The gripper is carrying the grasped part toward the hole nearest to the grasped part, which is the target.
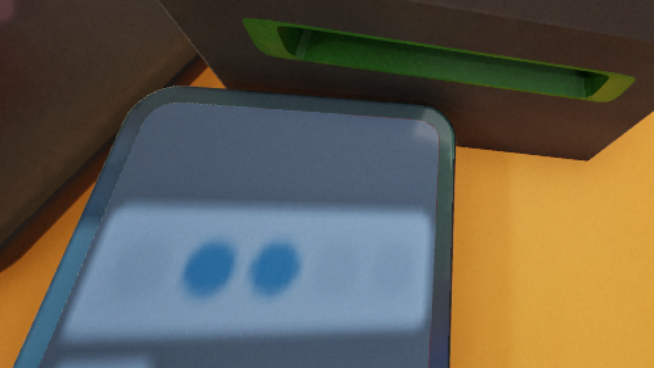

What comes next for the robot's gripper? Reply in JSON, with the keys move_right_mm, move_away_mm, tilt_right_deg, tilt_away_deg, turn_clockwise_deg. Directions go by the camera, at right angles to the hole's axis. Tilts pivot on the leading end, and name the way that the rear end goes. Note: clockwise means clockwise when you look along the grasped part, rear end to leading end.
{"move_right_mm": 28.0, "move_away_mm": -20.9, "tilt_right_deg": -4, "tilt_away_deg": -3, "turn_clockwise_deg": -1}
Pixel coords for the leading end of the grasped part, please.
[314, 101]
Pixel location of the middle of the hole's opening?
[451, 65]
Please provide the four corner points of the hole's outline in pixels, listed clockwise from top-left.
[274, 23], [612, 75], [590, 98], [288, 56]
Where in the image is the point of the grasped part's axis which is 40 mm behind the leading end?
[273, 290]
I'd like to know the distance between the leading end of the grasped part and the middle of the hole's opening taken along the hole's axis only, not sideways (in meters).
0.0044 m
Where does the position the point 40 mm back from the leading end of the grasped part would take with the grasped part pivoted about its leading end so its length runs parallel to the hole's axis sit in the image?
[255, 290]
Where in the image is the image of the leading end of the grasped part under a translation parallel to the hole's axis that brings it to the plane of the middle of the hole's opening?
[318, 85]
